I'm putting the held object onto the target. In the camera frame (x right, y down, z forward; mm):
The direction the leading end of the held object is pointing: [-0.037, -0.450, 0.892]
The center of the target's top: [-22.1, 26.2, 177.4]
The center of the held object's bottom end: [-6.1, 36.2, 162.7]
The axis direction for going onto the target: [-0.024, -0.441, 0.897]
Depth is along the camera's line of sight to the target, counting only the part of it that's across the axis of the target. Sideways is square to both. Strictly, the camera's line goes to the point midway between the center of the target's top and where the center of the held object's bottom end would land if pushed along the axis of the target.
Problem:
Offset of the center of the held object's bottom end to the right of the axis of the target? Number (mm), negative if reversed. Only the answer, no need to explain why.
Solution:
15.7
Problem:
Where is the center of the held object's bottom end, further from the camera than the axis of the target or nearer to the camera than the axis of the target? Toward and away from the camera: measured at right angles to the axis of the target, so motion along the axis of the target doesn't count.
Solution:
further
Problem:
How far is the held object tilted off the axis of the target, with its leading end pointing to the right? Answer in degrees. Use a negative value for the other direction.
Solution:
-1
